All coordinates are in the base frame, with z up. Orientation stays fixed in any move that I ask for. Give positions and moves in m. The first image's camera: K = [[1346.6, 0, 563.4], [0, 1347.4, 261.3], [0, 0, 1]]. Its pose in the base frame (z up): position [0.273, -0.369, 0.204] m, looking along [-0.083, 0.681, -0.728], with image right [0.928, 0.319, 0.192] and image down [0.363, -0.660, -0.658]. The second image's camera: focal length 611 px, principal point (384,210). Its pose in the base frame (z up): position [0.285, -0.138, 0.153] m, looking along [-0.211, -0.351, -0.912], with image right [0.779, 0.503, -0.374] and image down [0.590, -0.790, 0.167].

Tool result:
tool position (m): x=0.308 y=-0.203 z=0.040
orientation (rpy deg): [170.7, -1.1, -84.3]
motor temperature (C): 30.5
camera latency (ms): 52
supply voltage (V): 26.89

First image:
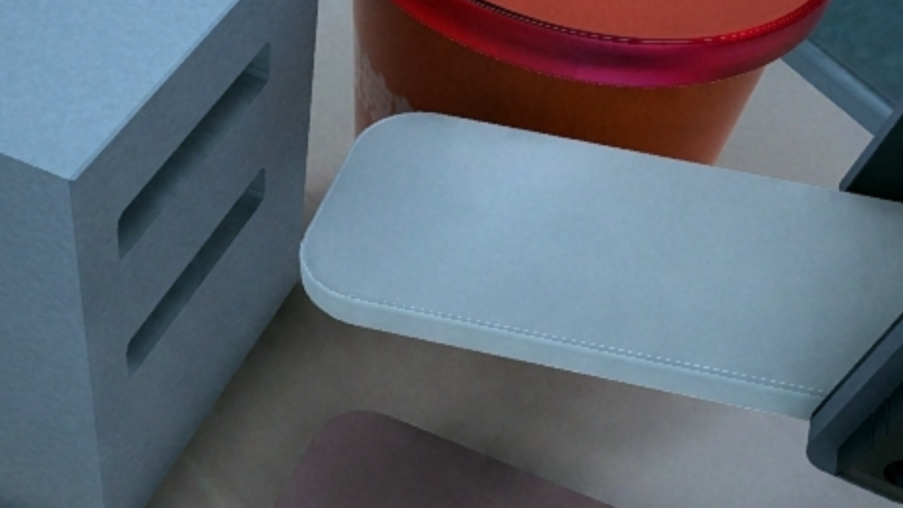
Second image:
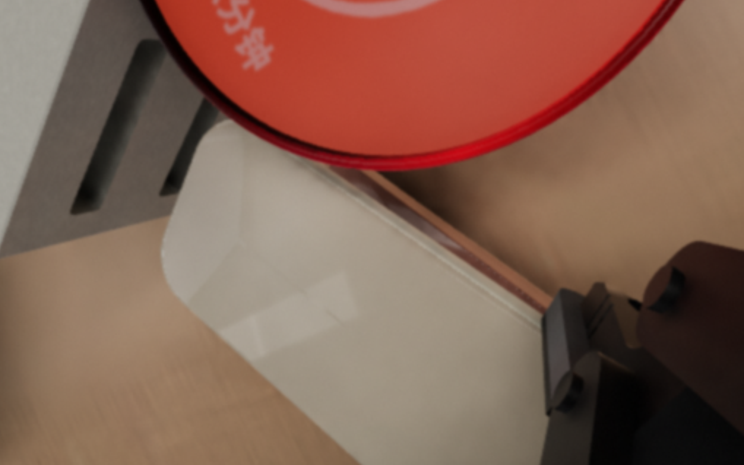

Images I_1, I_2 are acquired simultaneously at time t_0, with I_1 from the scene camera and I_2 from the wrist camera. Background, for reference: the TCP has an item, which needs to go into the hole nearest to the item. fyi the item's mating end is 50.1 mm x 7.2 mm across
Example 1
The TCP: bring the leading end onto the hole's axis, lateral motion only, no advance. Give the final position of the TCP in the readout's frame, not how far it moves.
x=0.308 y=-0.203 z=0.040
